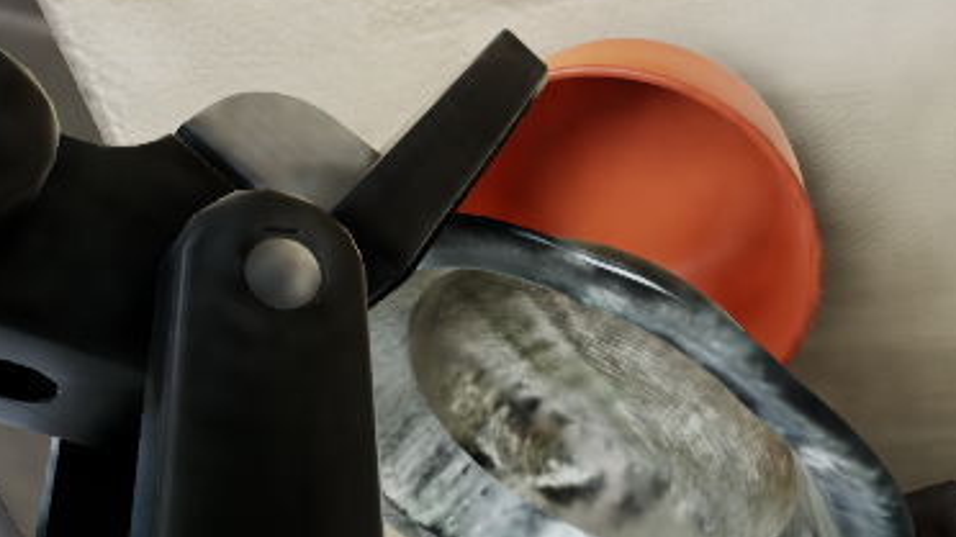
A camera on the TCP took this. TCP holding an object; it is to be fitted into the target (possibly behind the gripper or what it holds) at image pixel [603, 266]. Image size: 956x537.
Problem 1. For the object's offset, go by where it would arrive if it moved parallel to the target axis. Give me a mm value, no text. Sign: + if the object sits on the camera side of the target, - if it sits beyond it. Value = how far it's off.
-3.9

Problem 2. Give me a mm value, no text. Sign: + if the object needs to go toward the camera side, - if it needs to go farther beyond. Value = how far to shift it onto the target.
3.9

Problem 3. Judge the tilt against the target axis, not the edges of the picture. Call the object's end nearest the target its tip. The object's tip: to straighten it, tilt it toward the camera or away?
Away, by 15°.

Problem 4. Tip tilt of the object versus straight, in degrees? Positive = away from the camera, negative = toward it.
-15°

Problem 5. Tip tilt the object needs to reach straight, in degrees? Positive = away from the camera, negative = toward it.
+15°

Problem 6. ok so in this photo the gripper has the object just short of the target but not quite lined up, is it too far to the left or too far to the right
too far to the right

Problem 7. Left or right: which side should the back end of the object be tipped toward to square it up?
Right

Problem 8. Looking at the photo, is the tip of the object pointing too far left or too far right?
It's pointing too far right.
